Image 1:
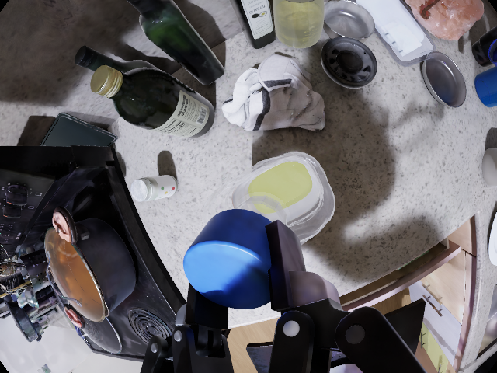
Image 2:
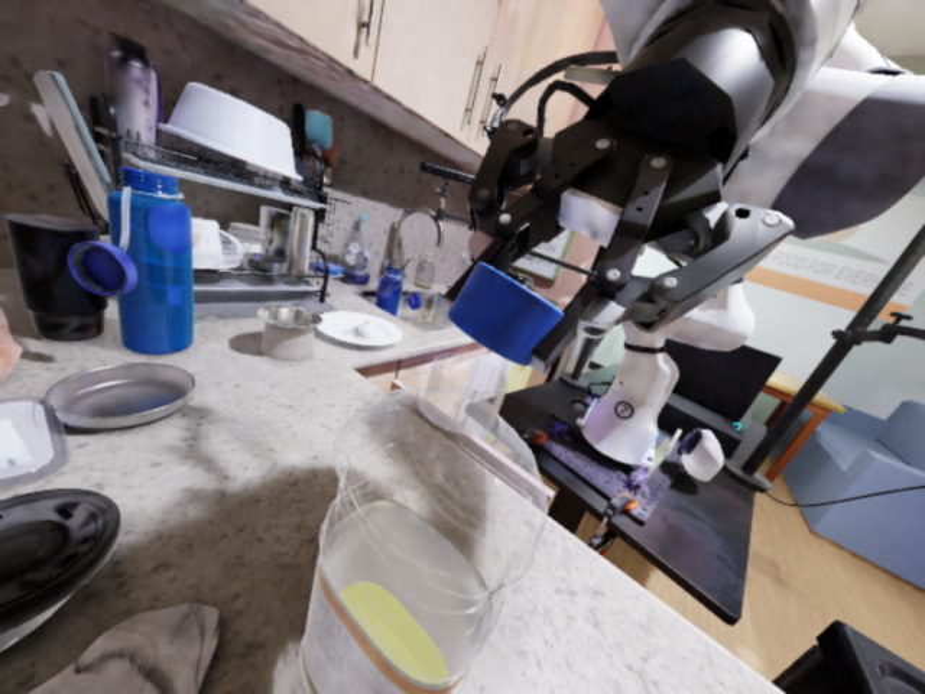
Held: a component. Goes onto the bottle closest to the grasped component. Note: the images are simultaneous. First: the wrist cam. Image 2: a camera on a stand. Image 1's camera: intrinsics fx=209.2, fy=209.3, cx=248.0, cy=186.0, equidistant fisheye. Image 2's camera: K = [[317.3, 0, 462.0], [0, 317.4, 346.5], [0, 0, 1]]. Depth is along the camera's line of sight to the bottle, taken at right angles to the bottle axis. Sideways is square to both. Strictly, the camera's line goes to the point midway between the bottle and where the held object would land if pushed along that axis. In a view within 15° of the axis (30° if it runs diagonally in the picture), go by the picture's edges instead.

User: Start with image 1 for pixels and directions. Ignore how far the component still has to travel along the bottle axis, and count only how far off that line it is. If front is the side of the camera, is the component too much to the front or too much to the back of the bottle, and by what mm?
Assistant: Too much to the back, 2.8 mm.
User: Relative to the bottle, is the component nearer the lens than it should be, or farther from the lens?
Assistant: Farther
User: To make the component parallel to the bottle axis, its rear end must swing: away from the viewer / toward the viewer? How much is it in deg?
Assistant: 16° toward
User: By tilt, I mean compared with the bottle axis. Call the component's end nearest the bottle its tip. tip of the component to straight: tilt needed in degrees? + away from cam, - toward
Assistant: +16°
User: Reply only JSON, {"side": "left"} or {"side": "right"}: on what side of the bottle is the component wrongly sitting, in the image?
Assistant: {"side": "left"}
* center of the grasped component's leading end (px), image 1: [243, 244]
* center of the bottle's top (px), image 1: [255, 231]
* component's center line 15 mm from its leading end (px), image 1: [235, 263]
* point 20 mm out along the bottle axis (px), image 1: [248, 243]
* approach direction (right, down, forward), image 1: [0.20, -0.10, 0.97]
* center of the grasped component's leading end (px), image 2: [487, 339]
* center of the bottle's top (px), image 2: [470, 370]
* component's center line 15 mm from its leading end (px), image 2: [506, 310]
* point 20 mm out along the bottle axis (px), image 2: [483, 330]
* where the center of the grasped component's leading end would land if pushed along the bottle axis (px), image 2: [476, 374]
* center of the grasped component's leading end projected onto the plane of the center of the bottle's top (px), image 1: [250, 233]
